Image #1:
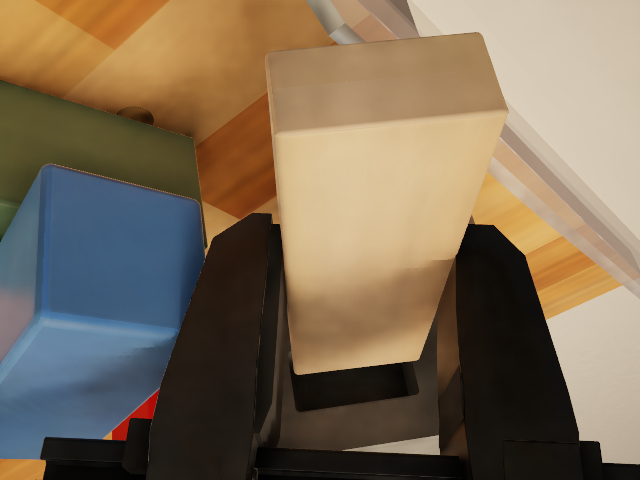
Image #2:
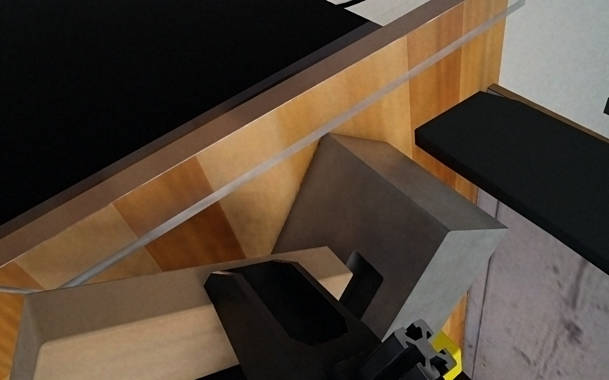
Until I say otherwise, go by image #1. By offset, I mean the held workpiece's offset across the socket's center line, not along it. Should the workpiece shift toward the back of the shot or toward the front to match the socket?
Toward the front
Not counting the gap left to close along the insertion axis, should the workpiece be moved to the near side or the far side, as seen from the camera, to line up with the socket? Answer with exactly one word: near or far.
near
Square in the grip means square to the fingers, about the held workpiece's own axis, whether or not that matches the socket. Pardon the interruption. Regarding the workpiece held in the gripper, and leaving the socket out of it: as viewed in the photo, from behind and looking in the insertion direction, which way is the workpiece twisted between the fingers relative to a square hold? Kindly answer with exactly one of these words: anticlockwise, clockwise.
anticlockwise
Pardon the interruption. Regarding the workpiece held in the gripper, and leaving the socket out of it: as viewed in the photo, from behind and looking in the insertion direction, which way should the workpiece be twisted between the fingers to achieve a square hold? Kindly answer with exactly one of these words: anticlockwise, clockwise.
clockwise
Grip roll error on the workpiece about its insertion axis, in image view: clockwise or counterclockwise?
counterclockwise
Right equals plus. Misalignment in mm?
-1 mm
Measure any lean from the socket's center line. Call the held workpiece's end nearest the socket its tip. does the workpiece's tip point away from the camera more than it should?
yes
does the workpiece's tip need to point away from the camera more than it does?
no
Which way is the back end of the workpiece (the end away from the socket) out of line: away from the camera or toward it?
Toward it
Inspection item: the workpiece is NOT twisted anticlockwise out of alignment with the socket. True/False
True
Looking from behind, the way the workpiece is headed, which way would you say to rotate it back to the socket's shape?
Counterclockwise.
